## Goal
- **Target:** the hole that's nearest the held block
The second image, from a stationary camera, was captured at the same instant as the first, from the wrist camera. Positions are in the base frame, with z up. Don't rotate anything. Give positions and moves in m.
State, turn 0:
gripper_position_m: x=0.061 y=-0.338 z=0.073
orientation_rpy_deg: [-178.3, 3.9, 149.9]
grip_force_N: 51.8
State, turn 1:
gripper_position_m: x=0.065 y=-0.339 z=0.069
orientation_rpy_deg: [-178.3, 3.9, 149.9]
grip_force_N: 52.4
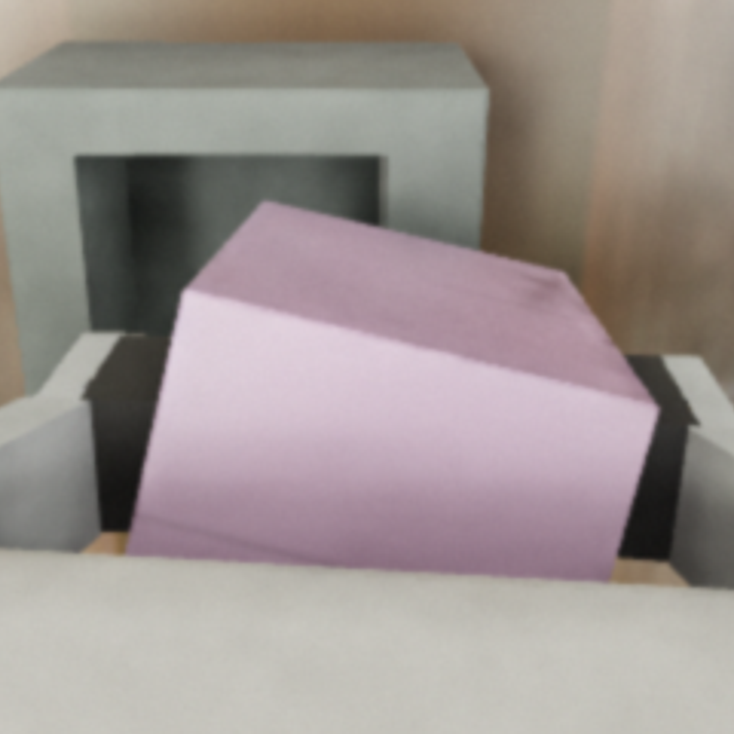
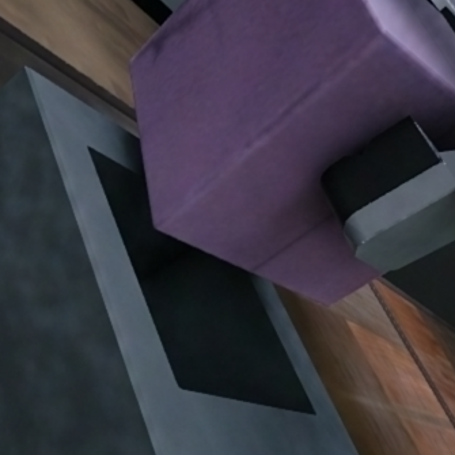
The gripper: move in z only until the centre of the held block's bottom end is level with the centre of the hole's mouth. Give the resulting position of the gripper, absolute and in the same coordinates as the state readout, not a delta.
x=0.065 y=-0.339 z=0.059
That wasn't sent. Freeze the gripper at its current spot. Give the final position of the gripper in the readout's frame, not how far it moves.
x=0.065 y=-0.339 z=0.069
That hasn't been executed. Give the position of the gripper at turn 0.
x=0.061 y=-0.338 z=0.073
